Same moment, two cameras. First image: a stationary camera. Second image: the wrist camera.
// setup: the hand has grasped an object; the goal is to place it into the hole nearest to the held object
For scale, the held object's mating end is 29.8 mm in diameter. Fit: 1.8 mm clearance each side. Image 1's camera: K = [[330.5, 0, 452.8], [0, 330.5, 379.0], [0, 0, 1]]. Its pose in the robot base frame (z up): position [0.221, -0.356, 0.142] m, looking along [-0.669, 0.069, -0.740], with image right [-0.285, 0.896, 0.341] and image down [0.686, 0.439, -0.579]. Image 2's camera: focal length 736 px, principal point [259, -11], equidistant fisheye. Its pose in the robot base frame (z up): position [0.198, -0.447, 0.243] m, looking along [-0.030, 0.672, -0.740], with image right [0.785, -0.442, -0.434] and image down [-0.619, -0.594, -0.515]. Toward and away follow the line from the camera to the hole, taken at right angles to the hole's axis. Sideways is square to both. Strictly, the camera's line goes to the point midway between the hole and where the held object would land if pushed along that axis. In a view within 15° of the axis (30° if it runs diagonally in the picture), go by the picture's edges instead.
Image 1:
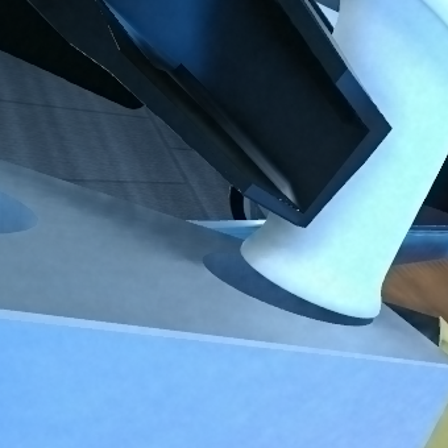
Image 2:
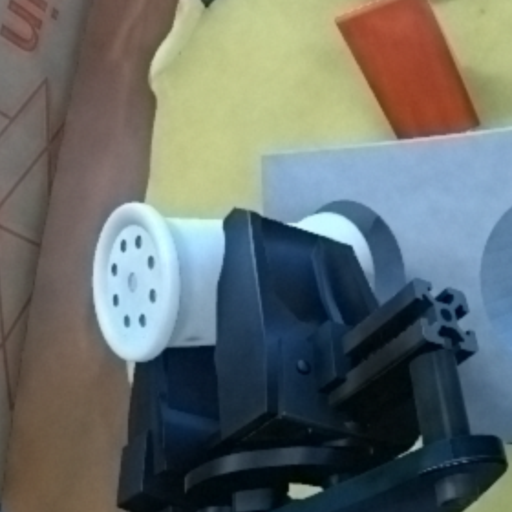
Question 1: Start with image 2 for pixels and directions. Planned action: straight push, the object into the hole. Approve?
No. Swing the object's tail end 5° toward the bottom of the picture, pivoting on its leading end. Shift the object 0.0037 m to the near side. Then guide it straight in.
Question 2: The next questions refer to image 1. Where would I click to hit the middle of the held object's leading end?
[316, 281]
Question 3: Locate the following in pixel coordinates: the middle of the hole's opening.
[298, 289]
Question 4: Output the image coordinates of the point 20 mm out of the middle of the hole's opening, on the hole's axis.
[328, 194]
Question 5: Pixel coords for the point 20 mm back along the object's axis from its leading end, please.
[354, 194]
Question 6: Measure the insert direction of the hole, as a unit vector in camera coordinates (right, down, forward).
[-0.44, 0.84, 0.31]
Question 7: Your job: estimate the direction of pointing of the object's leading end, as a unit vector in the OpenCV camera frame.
[-0.52, 0.79, 0.32]
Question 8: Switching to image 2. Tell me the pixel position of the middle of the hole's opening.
[346, 274]
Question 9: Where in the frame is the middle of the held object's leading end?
[326, 278]
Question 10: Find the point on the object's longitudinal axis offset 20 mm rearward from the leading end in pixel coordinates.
[254, 281]
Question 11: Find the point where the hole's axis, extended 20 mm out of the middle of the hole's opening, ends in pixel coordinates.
[278, 285]
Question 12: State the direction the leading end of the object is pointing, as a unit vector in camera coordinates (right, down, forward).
[0.79, 0.21, 0.57]
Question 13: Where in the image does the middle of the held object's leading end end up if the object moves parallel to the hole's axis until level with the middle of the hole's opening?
[334, 277]
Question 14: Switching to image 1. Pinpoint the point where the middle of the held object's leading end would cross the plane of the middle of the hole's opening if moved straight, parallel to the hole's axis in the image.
[313, 291]
